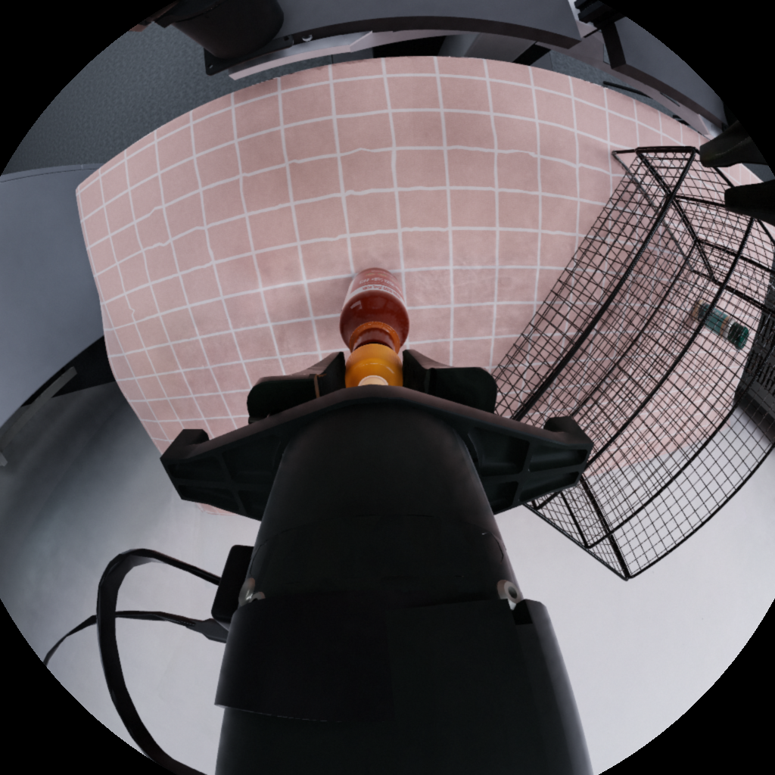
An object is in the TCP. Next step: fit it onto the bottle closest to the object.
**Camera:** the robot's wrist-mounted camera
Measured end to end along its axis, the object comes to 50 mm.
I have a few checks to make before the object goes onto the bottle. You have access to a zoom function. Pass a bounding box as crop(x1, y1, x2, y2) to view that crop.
crop(320, 310, 420, 410)
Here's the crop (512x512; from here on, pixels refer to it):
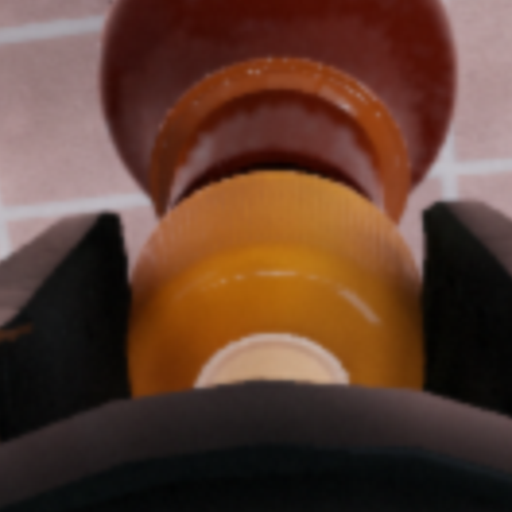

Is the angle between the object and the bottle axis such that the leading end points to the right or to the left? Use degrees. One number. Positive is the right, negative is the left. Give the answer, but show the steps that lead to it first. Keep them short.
Leading end at (275, 306)
10 mm back along its center line: (276, 349)
If it were straight, that would be at (274, 355)
The difference has a component of 1.6 px to the right
At about 9.65 px/mm, that's 1.6 / 9.65 = 0.2 mm
Its tail end leans asin(0.2 / 10) = 1° that way, so its leading end points to the left
Final answer: -1

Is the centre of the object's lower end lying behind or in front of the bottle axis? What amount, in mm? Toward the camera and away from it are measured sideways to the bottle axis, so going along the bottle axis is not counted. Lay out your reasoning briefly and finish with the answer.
Leading end at (275, 306), bottle at (274, 250)
Gap along the axis ≈ 4.5 mm
Pushed straight on, it lands at (275, 286)
Its miss has a component of 35.7 px away from the viewer
Scale that way ≈ 7.89 px/mm
Offset = 35.7 / 7.89 = 4.5 mm
Final answer: Behind, 4.5 mm

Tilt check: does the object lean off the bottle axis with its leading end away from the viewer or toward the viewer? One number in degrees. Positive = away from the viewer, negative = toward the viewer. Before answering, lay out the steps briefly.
Leading end at (275, 306)
10 mm back along its center line: (276, 349)
If it were straight, that would be at (274, 355)
The difference has a component of 6.1 px toward the viewer
At about 8.19 px/mm, that's 6.1 / 8.19 = 0.7 mm
Its tail end leans asin(0.7 / 10) = 4° that way, so its leading end points away from the viewer
Final answer: 4
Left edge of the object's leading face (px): (128, 305)
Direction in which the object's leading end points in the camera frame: [-0.05, -0.49, 0.87]
